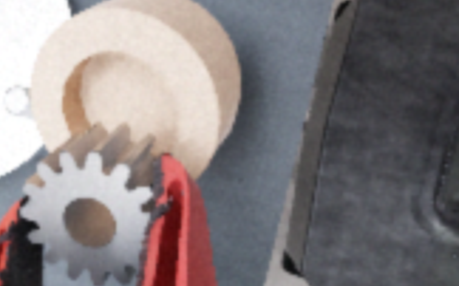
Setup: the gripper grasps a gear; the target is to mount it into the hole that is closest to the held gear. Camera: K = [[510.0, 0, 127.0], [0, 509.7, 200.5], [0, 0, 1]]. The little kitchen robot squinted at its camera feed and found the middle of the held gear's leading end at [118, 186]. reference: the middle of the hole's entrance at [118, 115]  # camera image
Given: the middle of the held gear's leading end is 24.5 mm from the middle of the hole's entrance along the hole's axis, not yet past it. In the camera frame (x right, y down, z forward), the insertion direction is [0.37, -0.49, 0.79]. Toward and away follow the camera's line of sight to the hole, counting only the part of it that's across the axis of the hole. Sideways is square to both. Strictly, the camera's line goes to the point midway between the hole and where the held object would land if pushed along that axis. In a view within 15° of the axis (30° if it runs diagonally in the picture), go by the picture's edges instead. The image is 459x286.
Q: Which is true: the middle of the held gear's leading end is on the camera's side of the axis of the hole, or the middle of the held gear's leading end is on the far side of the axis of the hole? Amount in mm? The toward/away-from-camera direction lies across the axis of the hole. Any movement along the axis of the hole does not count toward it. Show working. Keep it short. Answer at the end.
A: Leading end at [118, 186], hole at [118, 115]
Gap along the axis ≈ 24.5 mm
Pushed straight in, it lands at [145, 153]
Its miss has a component of 9.4 px away from the camera
Scale that way ≈ 2.44 px/mm
Offset = 9.4 / 2.44 = 3.9 mm
=> 3.9 mm to the far side
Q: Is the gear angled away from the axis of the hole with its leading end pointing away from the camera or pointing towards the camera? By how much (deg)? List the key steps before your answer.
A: If it were straight, the gear would be seen about 37° from end-on
It's seen about 30° from end-on
Its tail end leans 37 - 30 = 7° towards the camera, so its leading end points away from the camera
=> 7° away
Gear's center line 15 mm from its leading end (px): [102, 206]
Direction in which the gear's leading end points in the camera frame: [0.30, -0.42, 0.86]
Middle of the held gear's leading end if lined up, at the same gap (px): [87, 143]
